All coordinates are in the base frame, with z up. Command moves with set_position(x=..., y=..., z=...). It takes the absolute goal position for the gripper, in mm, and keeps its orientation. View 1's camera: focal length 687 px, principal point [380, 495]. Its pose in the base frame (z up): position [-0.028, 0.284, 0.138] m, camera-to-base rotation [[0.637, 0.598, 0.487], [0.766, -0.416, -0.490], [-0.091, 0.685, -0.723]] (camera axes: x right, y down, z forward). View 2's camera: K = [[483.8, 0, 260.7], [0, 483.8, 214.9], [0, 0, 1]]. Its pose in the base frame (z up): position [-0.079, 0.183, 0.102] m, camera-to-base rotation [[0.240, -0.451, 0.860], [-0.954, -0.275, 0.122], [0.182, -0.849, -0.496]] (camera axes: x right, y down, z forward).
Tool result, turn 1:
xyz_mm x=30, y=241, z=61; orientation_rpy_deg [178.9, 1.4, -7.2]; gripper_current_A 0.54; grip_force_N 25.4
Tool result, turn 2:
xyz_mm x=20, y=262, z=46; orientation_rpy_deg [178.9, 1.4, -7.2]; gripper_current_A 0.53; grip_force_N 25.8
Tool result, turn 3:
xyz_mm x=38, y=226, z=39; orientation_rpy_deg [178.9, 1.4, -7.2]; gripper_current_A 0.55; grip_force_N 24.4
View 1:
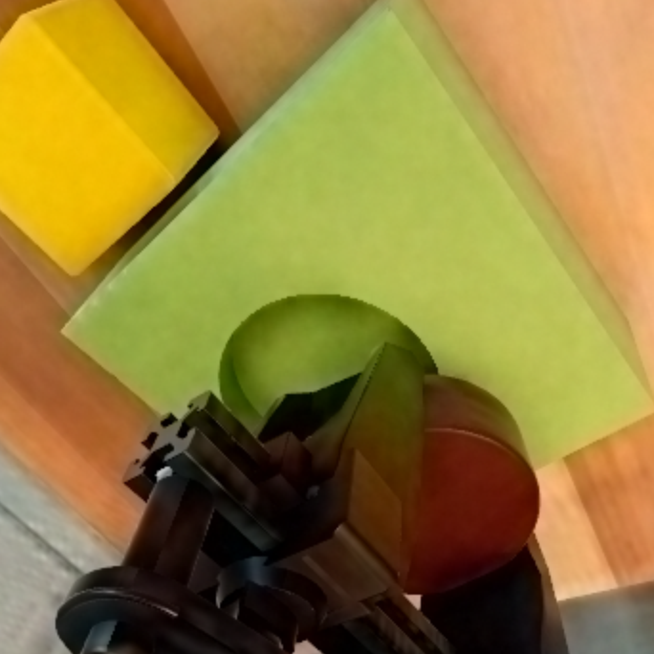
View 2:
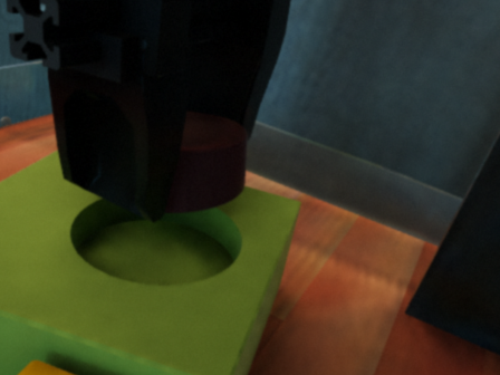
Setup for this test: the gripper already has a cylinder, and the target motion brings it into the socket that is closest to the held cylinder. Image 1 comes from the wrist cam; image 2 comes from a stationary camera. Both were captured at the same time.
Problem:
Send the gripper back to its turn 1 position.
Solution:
set_position(x=30, y=241, z=61)

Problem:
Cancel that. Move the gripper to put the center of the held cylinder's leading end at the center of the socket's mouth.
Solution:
set_position(x=18, y=221, z=36)
